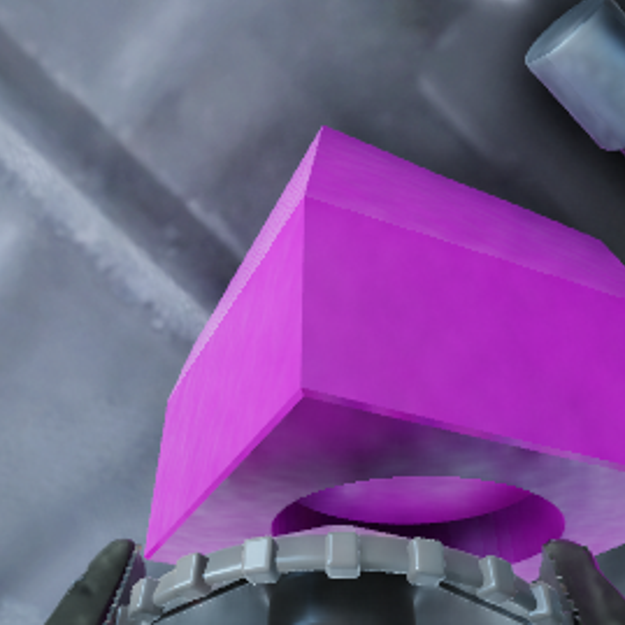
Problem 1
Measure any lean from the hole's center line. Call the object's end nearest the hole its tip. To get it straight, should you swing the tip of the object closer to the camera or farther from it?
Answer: closer
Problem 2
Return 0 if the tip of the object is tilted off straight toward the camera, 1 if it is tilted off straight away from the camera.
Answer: 1
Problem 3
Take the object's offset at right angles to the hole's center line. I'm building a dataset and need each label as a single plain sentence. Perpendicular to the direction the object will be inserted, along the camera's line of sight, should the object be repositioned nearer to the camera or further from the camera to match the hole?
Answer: It should be repositioned further from the camera.
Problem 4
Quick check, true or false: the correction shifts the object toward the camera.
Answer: False
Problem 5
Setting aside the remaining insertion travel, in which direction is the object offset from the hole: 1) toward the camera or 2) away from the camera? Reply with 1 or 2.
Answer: 1
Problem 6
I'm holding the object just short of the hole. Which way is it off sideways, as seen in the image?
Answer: Left.
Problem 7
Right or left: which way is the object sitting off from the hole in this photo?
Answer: left
